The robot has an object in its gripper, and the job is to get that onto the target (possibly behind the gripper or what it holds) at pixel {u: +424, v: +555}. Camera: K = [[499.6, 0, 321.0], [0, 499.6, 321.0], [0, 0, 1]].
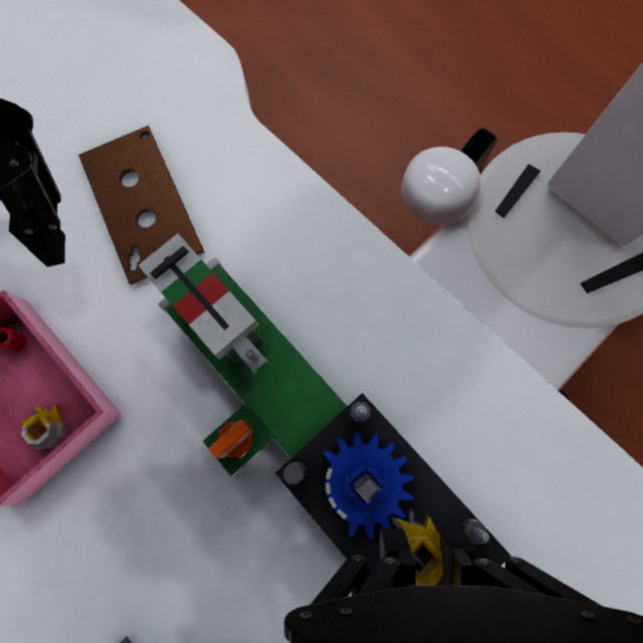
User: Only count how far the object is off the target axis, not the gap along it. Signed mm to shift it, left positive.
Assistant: -3.0 mm
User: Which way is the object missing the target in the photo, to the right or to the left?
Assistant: It's missing it to the left.
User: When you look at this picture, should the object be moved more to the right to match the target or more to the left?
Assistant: right
